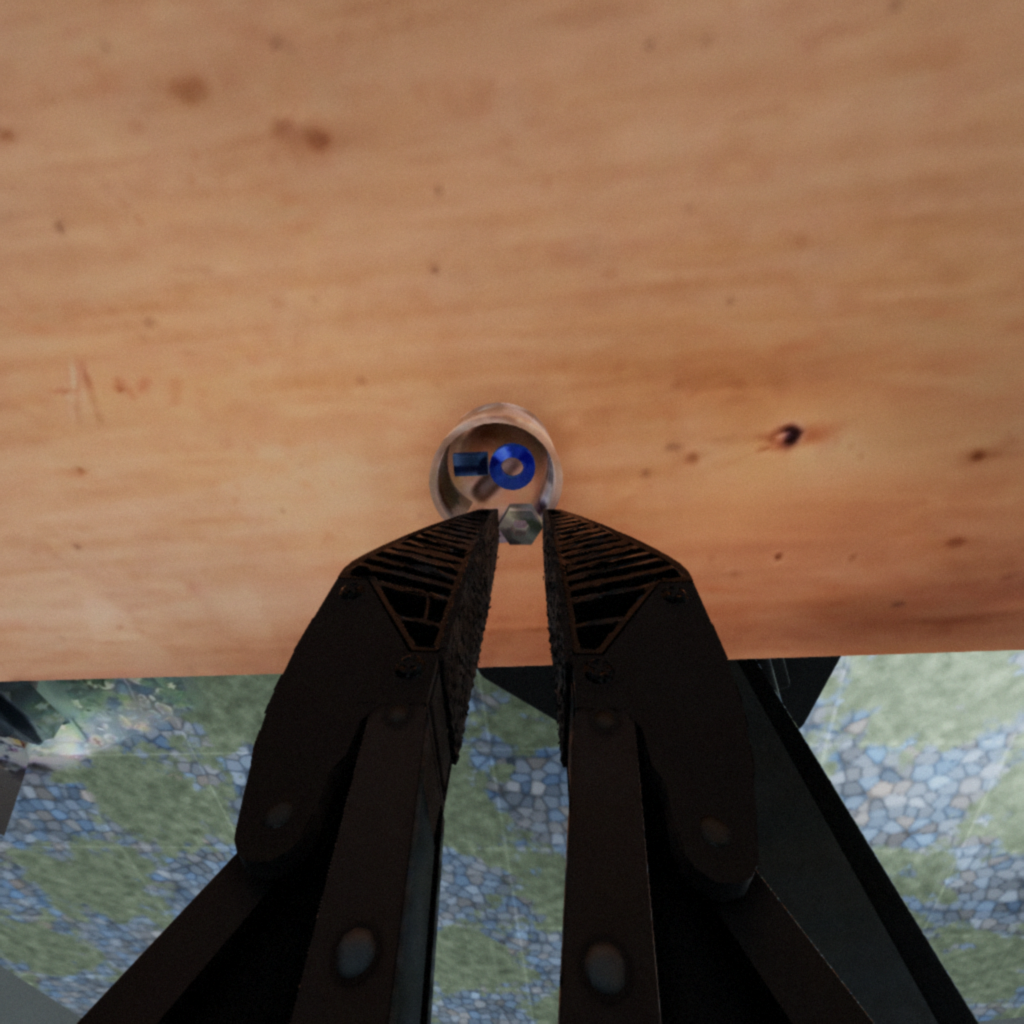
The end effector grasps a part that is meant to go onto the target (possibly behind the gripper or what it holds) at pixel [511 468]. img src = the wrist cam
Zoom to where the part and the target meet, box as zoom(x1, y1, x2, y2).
zoom(460, 430, 590, 560)
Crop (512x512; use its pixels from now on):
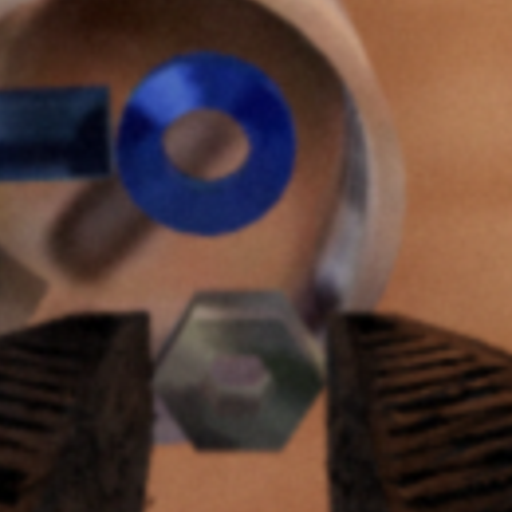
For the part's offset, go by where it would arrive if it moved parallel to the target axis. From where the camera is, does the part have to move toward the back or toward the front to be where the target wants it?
front
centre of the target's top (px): (204, 152)
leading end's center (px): (239, 355)
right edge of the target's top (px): (294, 164)
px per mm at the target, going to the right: 11.4
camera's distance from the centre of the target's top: 16.1 cm
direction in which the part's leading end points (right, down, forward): [0.05, -0.44, 0.90]
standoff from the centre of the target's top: 24.9 mm
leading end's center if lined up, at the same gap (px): (185, 255)
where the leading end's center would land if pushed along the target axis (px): (251, 240)
